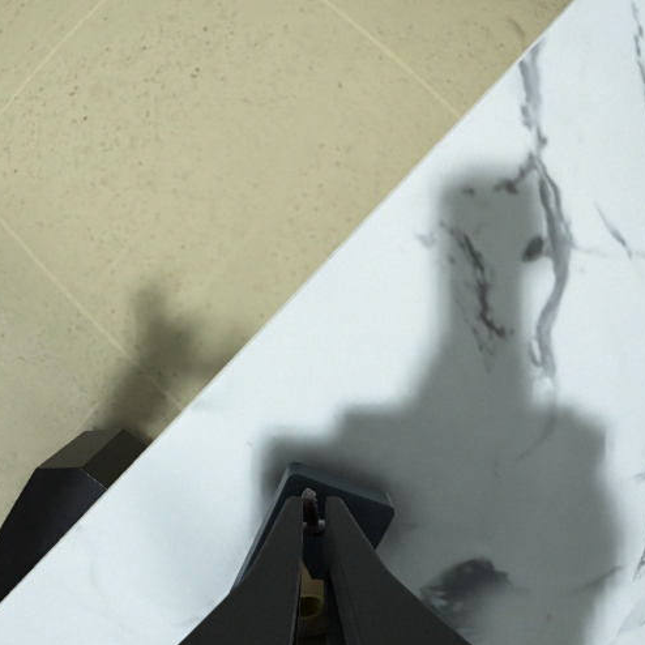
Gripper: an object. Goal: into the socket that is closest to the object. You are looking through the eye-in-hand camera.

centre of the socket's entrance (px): x=304, y=606
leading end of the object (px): x=314, y=534
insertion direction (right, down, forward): [0.13, 0.99, 0.06]
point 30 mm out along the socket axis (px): x=288, y=495
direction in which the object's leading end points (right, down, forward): [0.14, 0.99, -0.04]
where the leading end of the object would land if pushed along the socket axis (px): x=322, y=593
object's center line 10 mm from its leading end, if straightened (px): x=309, y=495

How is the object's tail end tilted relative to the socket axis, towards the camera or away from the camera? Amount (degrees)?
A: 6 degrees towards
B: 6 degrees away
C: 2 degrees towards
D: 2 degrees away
B

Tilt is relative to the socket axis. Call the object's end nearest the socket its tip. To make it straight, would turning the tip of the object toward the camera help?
No

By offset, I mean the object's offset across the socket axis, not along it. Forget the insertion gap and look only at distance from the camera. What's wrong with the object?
Too far from the camera.

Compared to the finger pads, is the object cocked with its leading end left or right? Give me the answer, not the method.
right

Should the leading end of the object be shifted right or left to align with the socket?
left

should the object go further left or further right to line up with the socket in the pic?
further left
